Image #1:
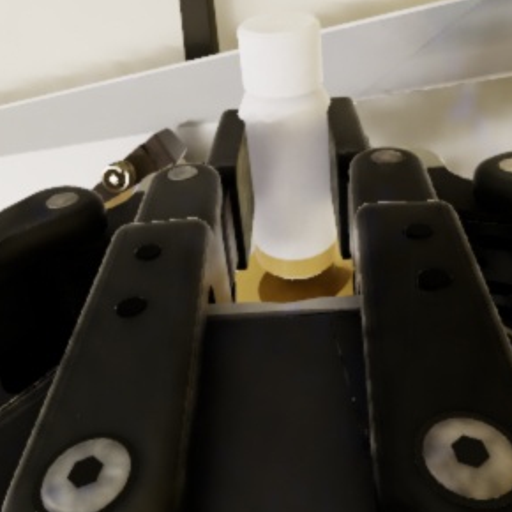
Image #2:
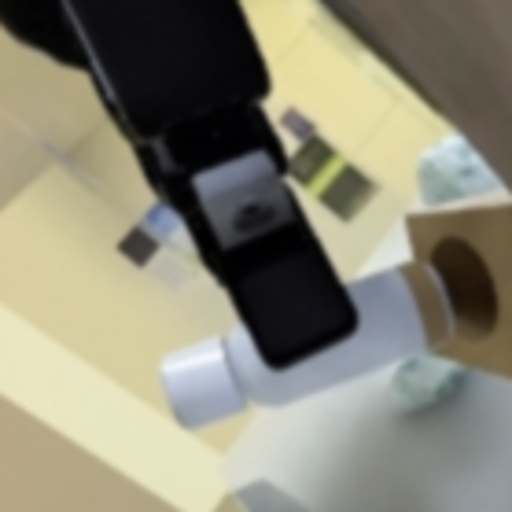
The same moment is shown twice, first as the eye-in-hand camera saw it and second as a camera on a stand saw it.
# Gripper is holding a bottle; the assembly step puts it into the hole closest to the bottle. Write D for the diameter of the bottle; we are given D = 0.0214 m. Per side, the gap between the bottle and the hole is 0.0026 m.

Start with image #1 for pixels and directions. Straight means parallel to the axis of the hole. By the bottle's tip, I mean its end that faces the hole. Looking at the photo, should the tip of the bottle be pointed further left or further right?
It should be pointed further right.

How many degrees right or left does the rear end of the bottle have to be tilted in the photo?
13.7° left.

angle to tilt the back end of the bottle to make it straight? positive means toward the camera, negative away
-7.1°
